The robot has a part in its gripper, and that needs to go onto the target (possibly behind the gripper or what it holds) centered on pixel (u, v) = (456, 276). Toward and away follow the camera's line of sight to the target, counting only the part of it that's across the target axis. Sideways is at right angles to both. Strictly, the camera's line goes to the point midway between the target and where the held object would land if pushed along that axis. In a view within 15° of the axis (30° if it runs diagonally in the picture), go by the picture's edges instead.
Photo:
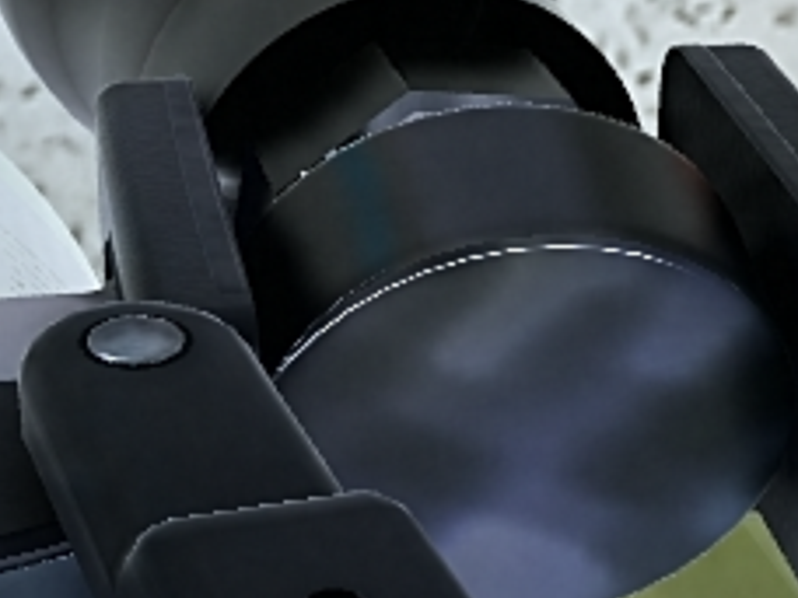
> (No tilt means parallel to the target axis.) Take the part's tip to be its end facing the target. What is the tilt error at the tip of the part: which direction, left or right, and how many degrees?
Right, 11°

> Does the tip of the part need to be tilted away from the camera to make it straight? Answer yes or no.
yes

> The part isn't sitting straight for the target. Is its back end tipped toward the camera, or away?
Away
